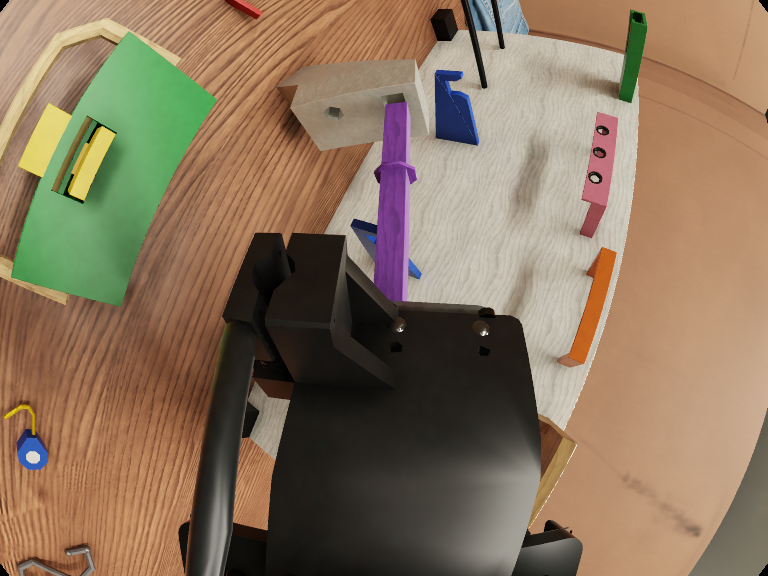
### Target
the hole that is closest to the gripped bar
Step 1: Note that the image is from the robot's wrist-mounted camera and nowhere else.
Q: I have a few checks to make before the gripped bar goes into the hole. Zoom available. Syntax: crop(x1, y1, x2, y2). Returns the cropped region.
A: crop(330, 60, 440, 170)
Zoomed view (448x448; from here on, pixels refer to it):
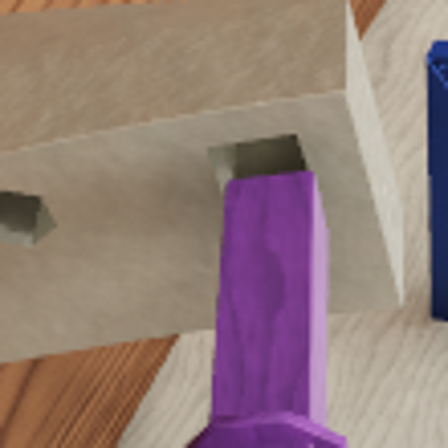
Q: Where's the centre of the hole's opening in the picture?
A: [262, 173]
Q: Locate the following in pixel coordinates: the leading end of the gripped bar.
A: [277, 205]
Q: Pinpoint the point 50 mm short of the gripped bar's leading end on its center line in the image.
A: [268, 441]
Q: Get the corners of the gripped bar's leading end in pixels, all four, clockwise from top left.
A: [225, 179], [313, 169], [327, 231], [243, 240]
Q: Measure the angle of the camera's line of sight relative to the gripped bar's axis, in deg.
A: 42°
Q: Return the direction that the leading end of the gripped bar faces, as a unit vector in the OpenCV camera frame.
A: [0.05, -0.96, 0.29]
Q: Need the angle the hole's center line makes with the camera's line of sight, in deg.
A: 41°
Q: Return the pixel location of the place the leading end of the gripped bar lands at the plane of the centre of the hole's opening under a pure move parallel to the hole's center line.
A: [279, 173]
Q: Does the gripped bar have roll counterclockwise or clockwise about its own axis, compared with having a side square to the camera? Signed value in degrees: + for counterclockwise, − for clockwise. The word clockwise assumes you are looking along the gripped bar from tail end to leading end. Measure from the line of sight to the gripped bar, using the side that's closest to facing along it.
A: 12
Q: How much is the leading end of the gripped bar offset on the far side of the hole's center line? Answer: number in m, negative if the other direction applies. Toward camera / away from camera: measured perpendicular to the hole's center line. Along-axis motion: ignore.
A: 0.000
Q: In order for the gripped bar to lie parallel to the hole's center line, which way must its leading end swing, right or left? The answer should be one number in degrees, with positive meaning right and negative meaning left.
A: 1
